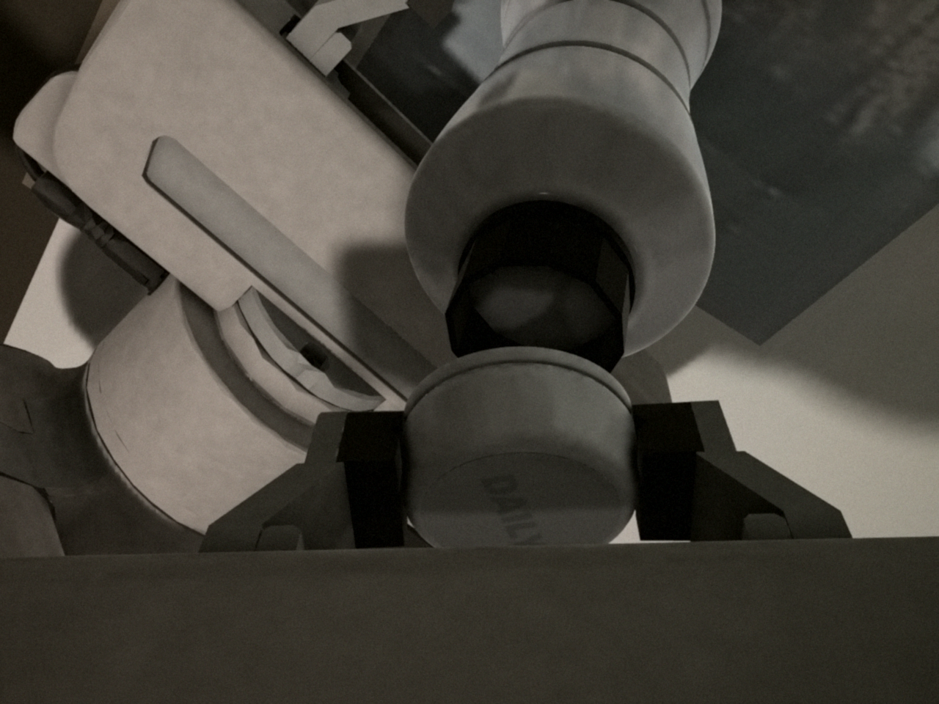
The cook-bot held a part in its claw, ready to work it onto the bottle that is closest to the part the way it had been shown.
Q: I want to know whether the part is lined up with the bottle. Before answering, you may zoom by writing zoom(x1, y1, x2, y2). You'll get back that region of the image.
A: zoom(330, 200, 710, 580)
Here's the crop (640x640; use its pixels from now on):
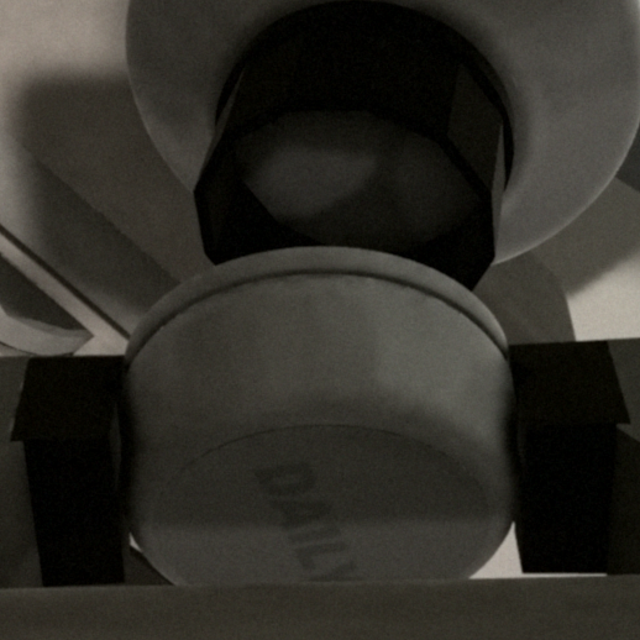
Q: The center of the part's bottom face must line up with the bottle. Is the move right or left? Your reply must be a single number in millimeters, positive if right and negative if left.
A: -0.8
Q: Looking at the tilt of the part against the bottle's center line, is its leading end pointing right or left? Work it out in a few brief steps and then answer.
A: Leading end at (315, 375)
10 mm back along its center line: (318, 453)
If it were straight, that would be at (299, 443)
The difference has a component of 20.3 px right
At about 10.07 px/mm, that's 20.3 / 10.07 = 2.0 mm
Its tail end leans asin(2.0 / 10) = 12° that way, so its leading end points left
Answer: left
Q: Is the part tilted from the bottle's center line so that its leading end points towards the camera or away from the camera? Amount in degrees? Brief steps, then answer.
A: If it were straight, the part would be seen about 44° from end-on
It's seen about 51° from end-on
Its tail end leans 51 - 44 = 7° away from the camera, so its leading end points towards the camera
Answer: towards, 7 degrees
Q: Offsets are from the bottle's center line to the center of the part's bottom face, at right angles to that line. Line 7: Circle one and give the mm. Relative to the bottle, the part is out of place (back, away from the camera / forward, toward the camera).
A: Back, away from the camera, 2.6 mm
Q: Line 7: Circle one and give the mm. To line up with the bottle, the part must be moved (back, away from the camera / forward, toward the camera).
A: Forward, toward the camera, 2.6 mm
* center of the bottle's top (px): (343, 225)
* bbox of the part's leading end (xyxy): [121, 242, 510, 489]
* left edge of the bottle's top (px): (194, 190)
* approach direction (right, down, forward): [0.19, -0.62, 0.76]
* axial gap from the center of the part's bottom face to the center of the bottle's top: 22.2 mm
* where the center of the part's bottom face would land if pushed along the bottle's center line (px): (346, 244)
